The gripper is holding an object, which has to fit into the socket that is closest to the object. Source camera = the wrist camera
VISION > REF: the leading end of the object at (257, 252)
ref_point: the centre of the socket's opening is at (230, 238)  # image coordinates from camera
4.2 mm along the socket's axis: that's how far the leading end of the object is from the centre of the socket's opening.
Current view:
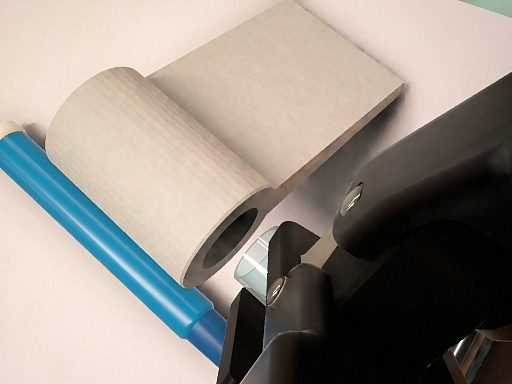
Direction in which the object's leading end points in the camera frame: [-0.73, -0.59, 0.34]
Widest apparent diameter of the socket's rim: 80 px
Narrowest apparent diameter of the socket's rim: 19 px
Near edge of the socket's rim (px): (222, 231)
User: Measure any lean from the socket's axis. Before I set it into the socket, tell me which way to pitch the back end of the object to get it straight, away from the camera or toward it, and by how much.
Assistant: Away from the camera by 5°
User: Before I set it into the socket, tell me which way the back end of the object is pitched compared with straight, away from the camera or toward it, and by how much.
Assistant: Toward the camera by 5°
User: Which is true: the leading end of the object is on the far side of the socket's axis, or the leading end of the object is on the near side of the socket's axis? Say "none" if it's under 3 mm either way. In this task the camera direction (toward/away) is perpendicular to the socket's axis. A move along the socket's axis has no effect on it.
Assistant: Far side
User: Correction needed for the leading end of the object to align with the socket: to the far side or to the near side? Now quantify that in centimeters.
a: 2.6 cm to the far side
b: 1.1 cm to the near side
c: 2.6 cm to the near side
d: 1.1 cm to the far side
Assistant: b
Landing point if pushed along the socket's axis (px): (244, 240)
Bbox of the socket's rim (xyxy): [202, 208, 257, 268]
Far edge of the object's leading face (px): (264, 259)
